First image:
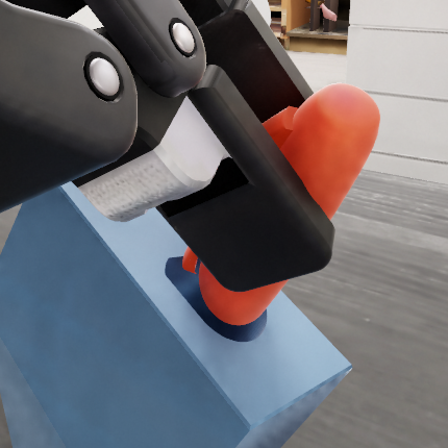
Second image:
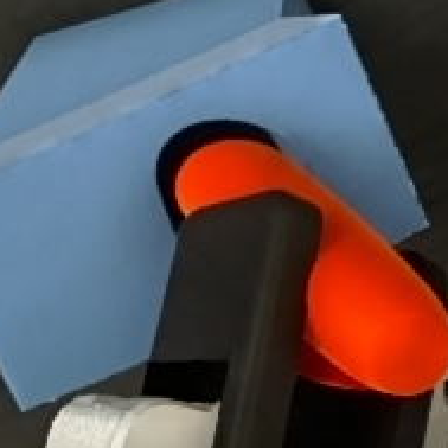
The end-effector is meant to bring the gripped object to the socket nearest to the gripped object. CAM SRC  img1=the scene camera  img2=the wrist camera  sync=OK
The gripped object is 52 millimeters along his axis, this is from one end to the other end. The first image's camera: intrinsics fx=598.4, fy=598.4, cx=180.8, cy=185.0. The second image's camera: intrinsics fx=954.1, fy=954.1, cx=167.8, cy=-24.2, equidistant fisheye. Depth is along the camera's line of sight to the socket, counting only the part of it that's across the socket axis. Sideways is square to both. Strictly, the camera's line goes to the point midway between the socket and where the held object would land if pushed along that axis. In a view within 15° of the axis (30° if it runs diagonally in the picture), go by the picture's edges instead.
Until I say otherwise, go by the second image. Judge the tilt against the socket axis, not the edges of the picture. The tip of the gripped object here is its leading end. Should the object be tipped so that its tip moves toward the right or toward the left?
Its tip should move toward the right.
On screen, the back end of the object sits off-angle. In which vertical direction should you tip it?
Up
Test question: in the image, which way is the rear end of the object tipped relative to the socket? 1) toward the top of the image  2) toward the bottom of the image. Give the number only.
2
